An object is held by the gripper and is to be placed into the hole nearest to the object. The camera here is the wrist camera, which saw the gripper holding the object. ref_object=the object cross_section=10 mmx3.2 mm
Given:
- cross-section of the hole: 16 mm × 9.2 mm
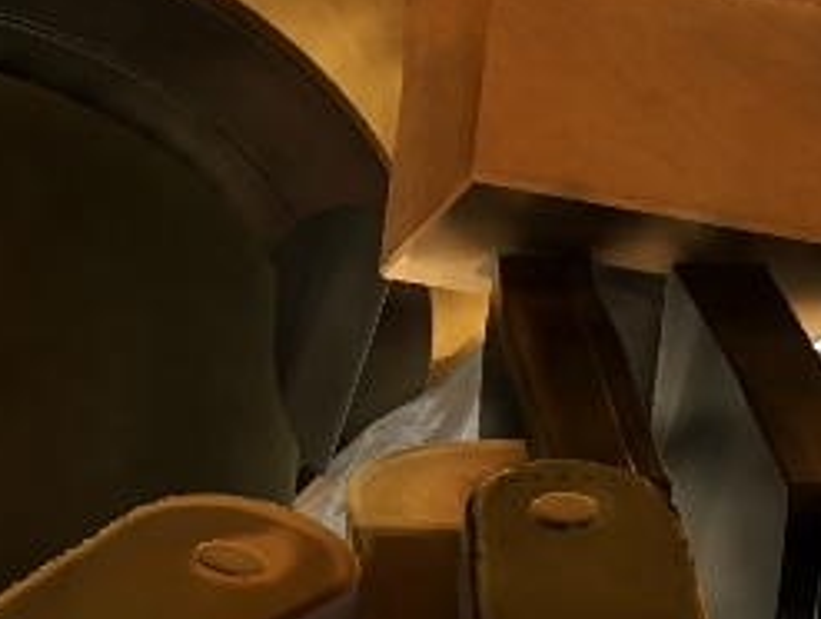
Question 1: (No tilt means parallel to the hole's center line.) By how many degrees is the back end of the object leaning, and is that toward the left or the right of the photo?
6°, toward the right.
